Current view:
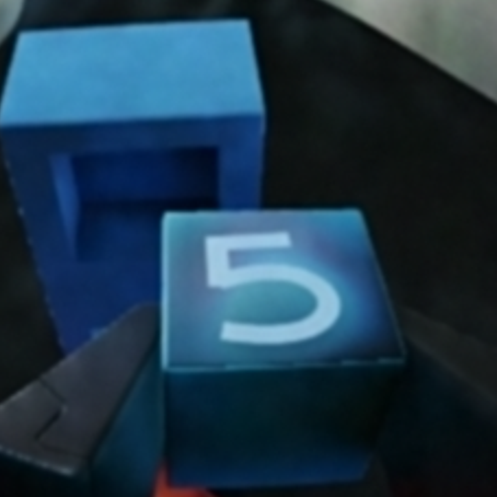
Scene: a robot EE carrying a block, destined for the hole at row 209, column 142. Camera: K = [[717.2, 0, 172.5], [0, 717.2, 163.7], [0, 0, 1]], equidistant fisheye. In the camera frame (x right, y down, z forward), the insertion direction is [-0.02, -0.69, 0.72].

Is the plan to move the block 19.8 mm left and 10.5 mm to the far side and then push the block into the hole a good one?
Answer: Not yet. Tilt the block's rear end 8° to the far side, pivoting on its leading end. Roll it 2° counterclockwise, as seen from its rear end. Then make that move, and slide it straight in.

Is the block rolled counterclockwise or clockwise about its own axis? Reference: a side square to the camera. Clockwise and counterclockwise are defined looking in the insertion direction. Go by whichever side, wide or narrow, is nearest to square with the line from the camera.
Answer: clockwise

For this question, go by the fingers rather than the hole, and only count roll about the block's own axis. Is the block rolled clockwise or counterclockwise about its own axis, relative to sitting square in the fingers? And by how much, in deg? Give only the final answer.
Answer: 1° clockwise

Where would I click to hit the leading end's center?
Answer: (256,280)

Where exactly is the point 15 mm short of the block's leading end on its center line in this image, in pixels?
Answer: (266,351)

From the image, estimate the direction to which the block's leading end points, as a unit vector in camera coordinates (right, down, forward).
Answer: [-0.01, -0.58, 0.82]

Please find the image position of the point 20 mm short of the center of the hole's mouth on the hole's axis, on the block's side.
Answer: (140,291)

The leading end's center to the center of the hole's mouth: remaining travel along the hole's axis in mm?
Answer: 26.7 mm

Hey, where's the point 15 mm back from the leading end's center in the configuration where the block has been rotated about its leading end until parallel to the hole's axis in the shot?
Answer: (265,359)
